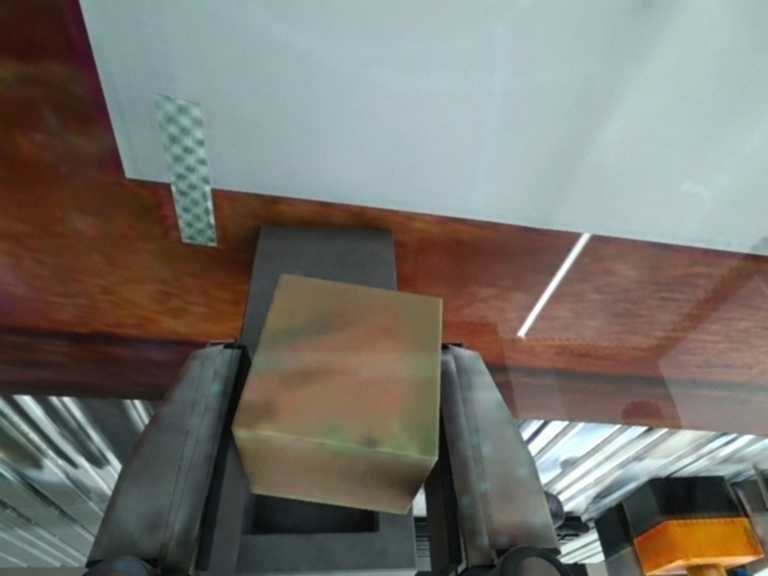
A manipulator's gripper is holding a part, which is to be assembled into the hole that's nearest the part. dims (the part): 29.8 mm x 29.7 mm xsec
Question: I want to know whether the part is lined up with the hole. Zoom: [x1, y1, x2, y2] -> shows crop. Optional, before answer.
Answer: [180, 226, 530, 576]
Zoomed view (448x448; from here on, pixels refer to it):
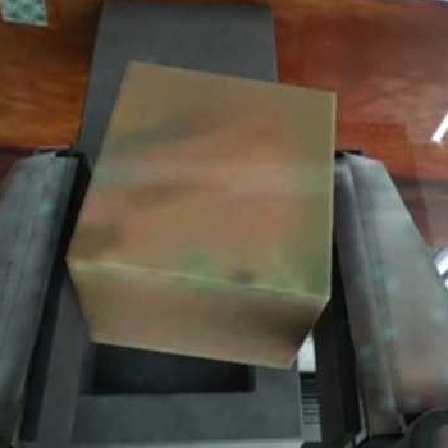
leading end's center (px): (206,260)
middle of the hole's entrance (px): (172,305)
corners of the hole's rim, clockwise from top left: (101,229), (250,230), (255,391), (78,395)
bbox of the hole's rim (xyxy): [78, 229, 255, 395]
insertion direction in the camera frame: [-0.09, 0.64, 0.76]
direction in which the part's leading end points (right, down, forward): [-0.12, 0.63, 0.77]
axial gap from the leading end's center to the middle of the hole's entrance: 27.0 mm
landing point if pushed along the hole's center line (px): (203,317)

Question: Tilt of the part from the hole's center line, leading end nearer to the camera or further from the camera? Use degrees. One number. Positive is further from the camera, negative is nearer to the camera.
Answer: 1

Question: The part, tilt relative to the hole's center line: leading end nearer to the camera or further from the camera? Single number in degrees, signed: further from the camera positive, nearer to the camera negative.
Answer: 1

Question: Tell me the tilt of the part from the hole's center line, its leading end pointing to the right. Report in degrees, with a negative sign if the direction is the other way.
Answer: -2

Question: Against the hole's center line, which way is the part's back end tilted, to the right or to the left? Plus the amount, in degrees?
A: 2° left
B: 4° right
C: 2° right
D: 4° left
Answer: C

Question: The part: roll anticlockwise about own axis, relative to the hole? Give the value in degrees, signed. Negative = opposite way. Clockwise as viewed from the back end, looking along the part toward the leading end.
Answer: -8

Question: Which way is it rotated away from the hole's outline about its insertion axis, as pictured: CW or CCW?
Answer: CW

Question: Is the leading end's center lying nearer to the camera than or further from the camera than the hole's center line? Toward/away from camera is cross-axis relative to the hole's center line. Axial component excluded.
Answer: nearer

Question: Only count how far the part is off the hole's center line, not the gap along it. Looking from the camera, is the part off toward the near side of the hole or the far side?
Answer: Near side

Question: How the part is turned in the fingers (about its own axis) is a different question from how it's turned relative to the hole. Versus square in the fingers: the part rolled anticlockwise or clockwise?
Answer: clockwise
